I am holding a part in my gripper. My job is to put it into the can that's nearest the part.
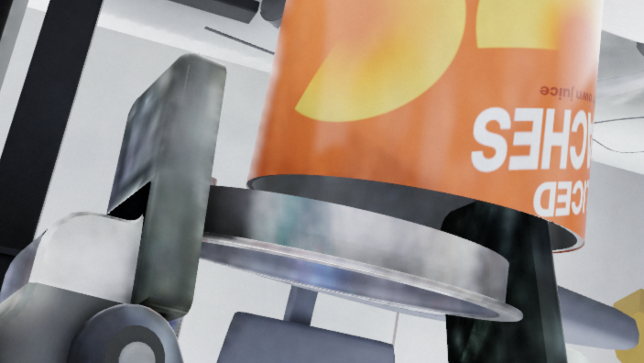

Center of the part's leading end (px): (329, 232)
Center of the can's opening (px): (406, 215)
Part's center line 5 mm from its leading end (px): (324, 261)
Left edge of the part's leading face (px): (167, 199)
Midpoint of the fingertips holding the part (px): (354, 126)
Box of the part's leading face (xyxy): [162, 184, 509, 271]
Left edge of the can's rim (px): (253, 187)
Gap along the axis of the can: 7.8 mm
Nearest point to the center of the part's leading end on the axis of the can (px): (400, 255)
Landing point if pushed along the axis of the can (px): (337, 189)
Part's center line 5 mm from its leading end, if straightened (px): (324, 261)
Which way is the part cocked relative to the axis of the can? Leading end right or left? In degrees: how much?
Right, 1 degree
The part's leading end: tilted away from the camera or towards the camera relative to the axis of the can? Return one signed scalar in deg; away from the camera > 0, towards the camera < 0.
1
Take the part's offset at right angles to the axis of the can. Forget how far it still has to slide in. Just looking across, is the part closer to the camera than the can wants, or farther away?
closer
